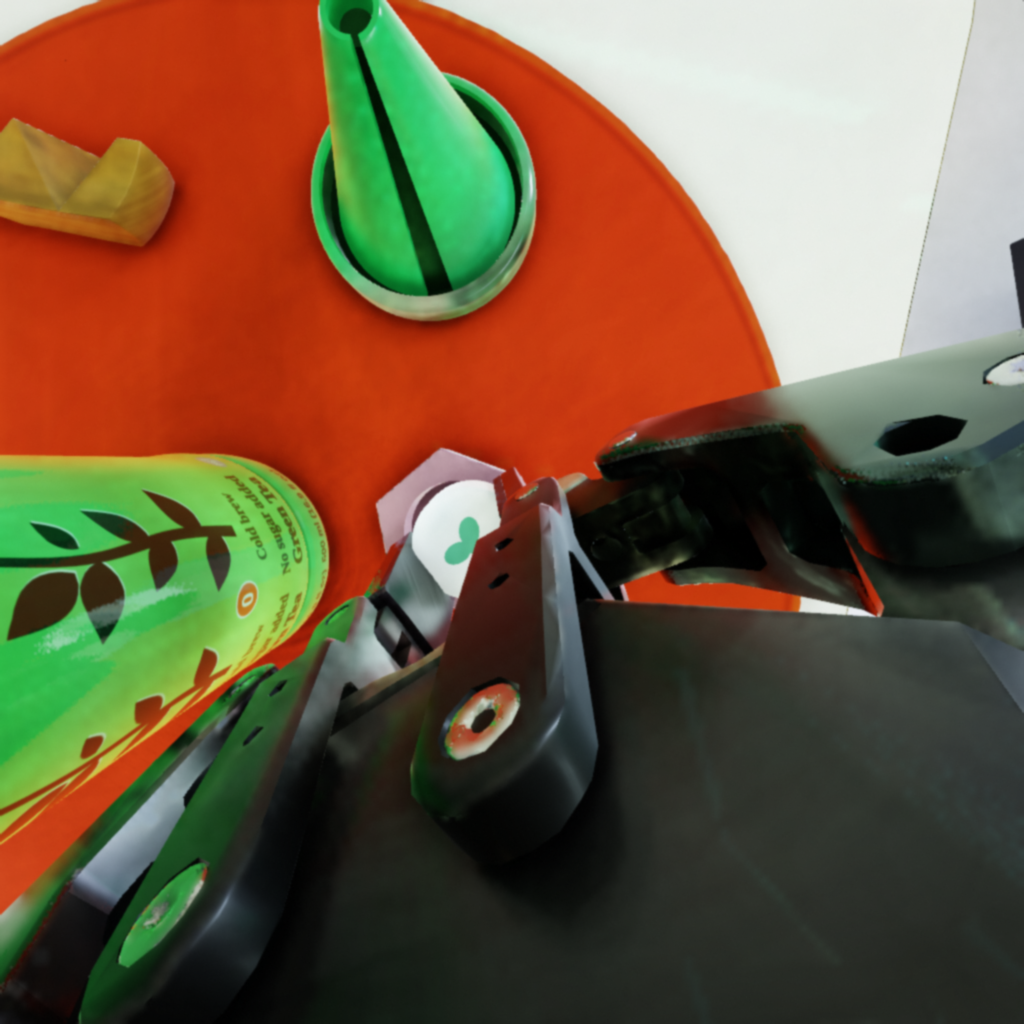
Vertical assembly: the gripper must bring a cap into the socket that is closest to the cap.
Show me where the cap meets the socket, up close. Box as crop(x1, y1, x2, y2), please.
crop(340, 370, 620, 650)
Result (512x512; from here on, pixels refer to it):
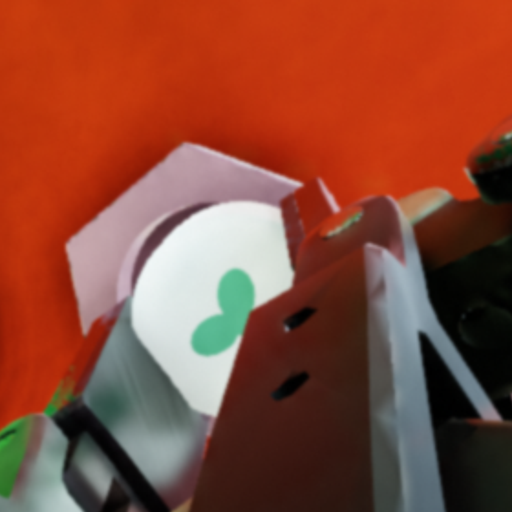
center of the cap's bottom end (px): (244, 295)
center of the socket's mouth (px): (210, 297)
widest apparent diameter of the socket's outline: 189 px
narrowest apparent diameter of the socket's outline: 184 px
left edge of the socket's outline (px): (117, 297)
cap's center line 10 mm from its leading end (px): (239, 310)
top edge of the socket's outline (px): (209, 203)
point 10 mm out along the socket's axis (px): (201, 306)
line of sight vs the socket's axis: 12 deg
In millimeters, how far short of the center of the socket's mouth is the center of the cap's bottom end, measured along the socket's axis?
Hard to tell when looking along the axis: roughly 4 to 20 mm. A look from the side would help.
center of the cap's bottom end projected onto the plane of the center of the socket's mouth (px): (249, 288)
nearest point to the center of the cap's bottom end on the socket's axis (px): (203, 304)
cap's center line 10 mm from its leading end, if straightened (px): (236, 304)
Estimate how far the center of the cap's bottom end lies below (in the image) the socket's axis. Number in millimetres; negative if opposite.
-2
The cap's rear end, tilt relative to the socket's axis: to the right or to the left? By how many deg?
right, 2 deg
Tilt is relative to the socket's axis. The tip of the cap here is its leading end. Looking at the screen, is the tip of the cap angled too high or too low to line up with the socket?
Too high
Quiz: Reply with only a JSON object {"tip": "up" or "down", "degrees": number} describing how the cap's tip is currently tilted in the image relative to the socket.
{"tip": "up", "degrees": 5}
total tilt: 5 deg
